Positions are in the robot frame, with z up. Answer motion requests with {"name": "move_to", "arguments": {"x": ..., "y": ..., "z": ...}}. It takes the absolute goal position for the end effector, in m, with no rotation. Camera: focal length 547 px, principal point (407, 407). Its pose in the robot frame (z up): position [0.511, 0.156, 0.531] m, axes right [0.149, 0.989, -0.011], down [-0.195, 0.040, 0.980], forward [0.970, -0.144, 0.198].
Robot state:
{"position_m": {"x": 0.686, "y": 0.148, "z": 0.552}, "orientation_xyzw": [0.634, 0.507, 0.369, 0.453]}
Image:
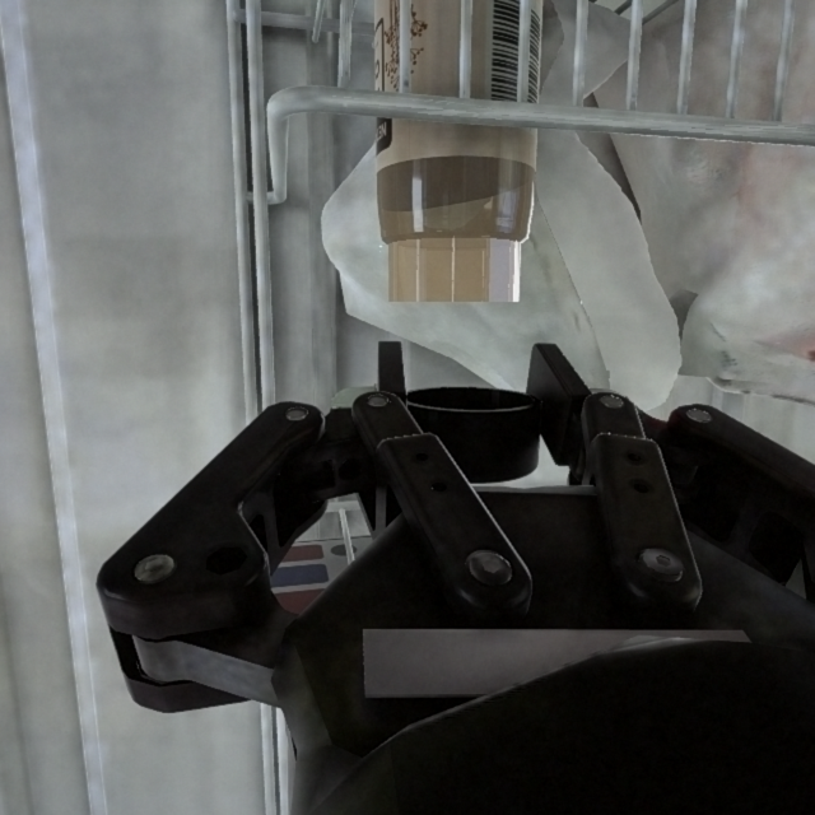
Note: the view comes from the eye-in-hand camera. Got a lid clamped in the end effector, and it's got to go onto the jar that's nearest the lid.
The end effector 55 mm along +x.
{"name": "move_to", "arguments": {"x": 0.741, "y": 0.148, "z": 0.552}}

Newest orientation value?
[0.634, 0.507, 0.369, 0.453]
